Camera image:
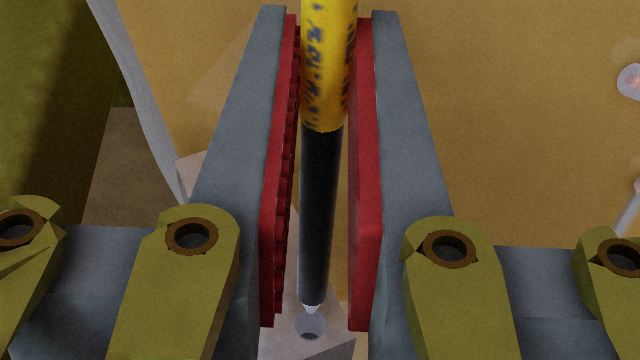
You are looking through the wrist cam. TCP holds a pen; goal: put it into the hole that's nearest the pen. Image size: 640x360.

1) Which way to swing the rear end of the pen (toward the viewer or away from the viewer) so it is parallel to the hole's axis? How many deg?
toward, 3 deg

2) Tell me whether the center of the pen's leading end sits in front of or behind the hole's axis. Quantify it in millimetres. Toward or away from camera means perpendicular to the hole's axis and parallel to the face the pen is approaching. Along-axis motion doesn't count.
behind, 3.7 mm

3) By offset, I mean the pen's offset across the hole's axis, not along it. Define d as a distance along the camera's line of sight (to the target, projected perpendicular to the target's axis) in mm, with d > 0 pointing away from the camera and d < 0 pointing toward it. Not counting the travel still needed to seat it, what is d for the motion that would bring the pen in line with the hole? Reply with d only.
-3.7
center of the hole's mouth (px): [310, 324]
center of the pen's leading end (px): [310, 312]
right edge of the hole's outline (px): [326, 325]
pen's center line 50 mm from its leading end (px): [315, 228]
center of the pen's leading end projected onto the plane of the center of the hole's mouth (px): [310, 313]
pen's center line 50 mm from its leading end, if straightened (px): [315, 237]
